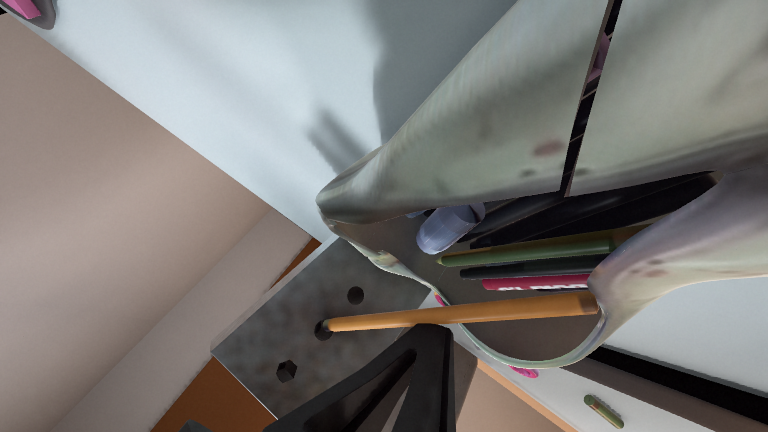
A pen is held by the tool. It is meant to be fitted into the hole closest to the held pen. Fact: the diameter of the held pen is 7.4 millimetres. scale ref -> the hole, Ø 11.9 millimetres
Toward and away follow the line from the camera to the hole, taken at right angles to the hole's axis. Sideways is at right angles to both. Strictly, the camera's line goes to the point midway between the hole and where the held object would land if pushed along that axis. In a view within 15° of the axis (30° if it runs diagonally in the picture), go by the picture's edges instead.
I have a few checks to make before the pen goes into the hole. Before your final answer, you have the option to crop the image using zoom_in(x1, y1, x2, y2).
zoom_in(280, 280, 380, 380)
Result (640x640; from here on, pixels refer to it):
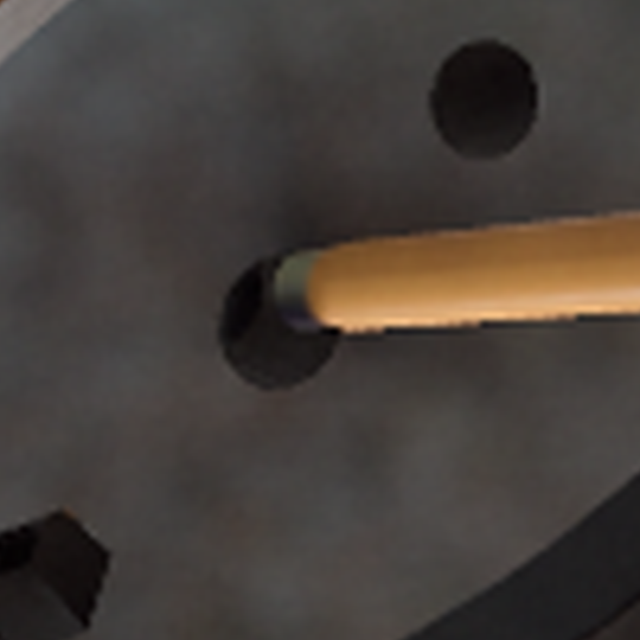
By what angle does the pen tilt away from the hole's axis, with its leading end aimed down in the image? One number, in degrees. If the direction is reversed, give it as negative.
14
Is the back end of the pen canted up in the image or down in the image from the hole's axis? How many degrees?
up, 14°
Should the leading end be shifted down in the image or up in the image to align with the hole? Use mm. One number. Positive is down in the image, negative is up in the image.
2.7
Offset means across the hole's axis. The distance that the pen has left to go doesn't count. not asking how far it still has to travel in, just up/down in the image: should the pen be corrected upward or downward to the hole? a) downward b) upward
a
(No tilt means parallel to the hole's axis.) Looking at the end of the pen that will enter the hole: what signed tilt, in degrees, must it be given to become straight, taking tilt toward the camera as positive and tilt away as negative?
-19°
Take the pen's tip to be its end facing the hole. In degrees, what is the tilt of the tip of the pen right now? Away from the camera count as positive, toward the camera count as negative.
-19°
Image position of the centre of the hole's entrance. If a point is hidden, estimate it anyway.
[282, 320]
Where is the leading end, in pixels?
[292, 290]
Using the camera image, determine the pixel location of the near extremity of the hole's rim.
[224, 300]
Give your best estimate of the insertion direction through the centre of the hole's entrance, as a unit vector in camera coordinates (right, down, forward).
[-0.50, 0.22, 0.84]
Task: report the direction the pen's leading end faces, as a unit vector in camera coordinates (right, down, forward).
[-0.78, 0.27, 0.56]
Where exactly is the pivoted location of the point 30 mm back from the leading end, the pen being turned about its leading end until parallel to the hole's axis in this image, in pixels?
[415, 330]
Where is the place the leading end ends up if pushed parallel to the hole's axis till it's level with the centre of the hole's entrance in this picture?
[289, 289]
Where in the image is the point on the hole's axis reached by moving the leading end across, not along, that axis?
[286, 321]
